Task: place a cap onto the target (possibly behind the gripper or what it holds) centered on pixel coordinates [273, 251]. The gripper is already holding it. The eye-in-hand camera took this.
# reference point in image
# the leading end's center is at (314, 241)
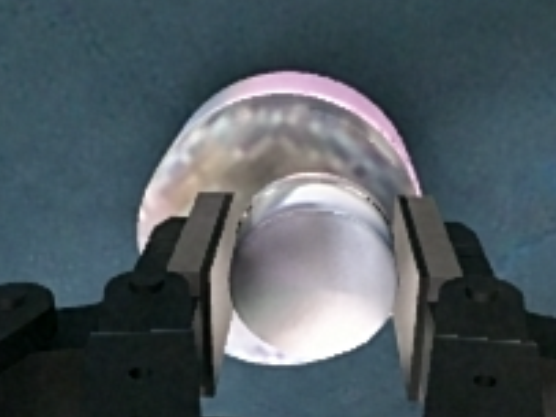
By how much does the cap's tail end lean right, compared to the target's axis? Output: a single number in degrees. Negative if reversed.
0
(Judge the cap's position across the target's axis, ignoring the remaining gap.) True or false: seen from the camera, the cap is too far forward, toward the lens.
True
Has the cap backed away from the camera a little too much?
No
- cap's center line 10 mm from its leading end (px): (313, 264)
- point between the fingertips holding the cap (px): (314, 256)
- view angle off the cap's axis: 25°
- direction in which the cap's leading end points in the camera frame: [0.07, -0.35, 0.93]
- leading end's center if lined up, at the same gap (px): (271, 269)
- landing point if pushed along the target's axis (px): (315, 225)
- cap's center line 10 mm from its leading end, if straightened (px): (314, 264)
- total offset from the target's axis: 10.5 mm
